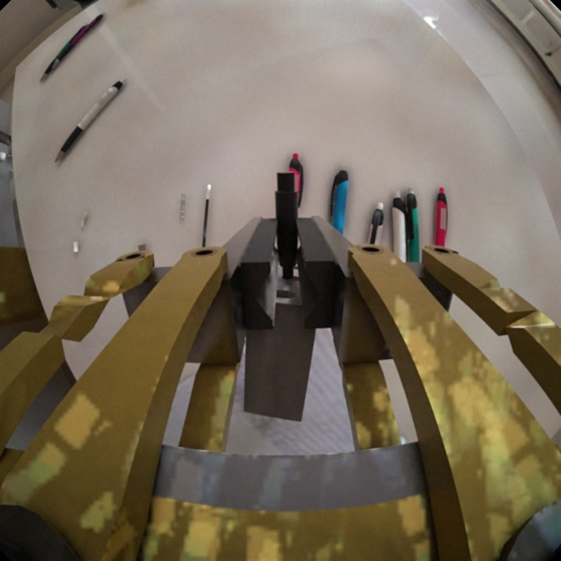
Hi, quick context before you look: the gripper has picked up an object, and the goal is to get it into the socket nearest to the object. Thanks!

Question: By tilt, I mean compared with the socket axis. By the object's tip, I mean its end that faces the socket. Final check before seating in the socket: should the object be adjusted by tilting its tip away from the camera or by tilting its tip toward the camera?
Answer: It should be adjusted by tilting its tip 13° toward the camera.

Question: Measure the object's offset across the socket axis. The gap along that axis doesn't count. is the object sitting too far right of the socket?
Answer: no

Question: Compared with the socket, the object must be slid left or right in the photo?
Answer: Right

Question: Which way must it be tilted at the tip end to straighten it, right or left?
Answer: left

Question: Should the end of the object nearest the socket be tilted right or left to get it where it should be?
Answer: left
